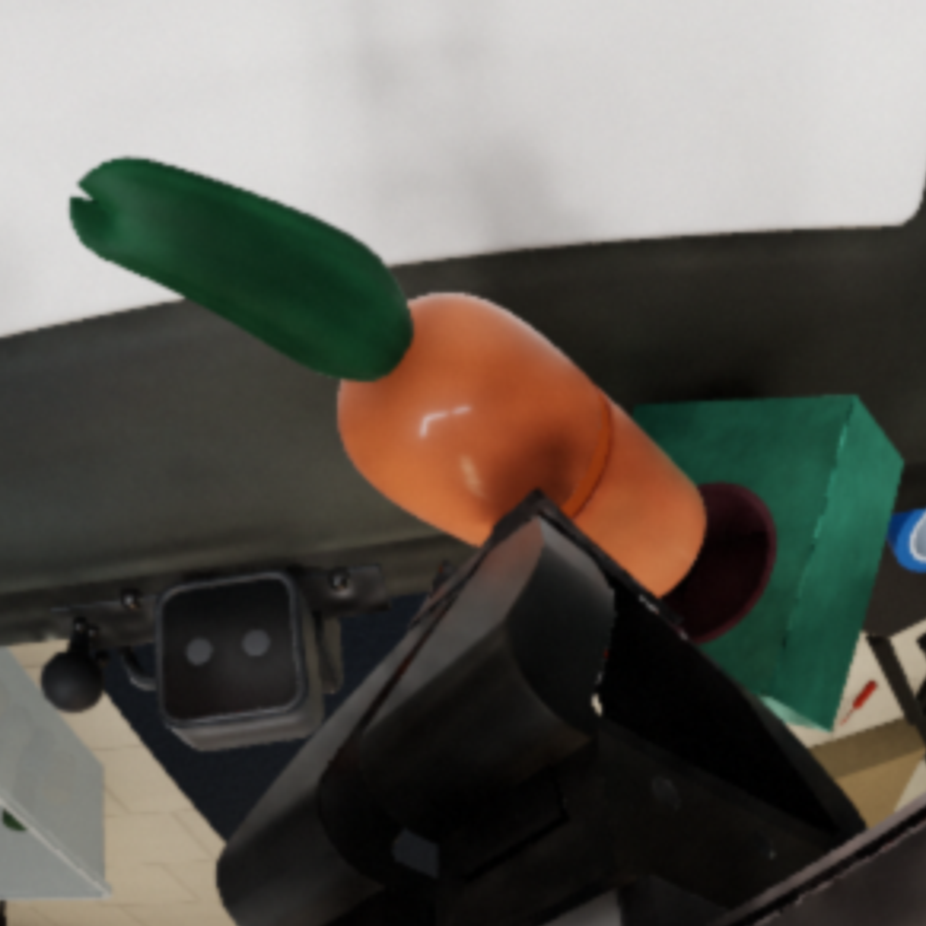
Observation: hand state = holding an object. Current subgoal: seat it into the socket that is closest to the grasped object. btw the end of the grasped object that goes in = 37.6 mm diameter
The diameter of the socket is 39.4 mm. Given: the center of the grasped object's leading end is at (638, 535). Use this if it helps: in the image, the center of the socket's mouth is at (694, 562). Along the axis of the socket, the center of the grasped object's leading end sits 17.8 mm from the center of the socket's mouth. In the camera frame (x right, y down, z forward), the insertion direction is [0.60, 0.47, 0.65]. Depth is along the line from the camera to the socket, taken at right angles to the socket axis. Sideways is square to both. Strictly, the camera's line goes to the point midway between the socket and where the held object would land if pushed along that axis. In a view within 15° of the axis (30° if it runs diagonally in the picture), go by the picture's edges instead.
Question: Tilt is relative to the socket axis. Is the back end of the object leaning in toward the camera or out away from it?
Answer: toward

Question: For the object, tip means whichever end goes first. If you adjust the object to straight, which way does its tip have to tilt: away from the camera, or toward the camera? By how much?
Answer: Toward the camera, 5 degrees

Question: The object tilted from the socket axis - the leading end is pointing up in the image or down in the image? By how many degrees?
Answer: 1° up
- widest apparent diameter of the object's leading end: 152 px
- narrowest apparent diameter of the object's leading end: 116 px
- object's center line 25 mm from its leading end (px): (571, 489)
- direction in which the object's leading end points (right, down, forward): [0.56, 0.42, 0.71]
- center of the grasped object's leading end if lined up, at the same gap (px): (651, 530)
